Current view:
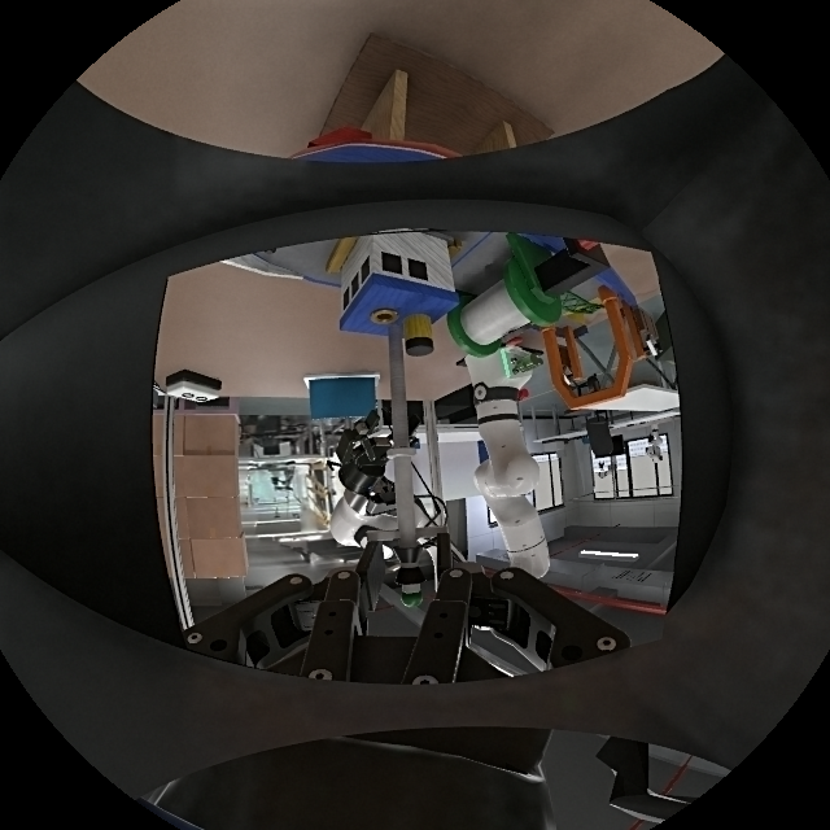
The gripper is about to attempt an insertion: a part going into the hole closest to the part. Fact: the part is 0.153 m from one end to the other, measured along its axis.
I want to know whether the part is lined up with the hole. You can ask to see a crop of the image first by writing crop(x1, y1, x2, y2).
crop(310, 270, 440, 400)
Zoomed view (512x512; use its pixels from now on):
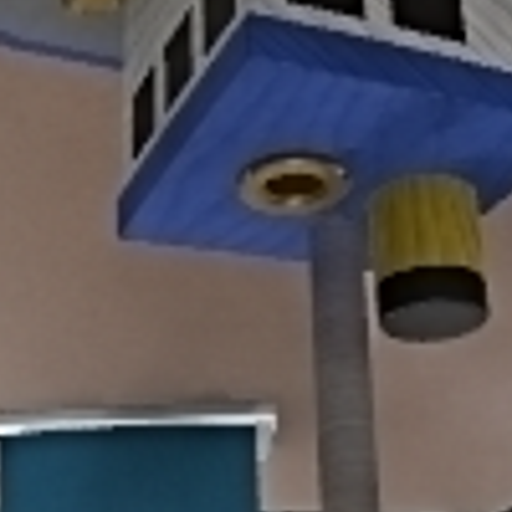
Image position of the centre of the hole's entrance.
[294, 190]
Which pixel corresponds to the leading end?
[334, 220]
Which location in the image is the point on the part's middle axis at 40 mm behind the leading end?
[348, 475]
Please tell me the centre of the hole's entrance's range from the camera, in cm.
19.5 cm
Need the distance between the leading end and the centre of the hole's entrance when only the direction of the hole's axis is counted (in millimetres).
5.4 mm
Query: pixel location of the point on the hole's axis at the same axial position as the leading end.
[296, 222]
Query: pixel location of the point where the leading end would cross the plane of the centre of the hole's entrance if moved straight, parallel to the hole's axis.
[332, 188]
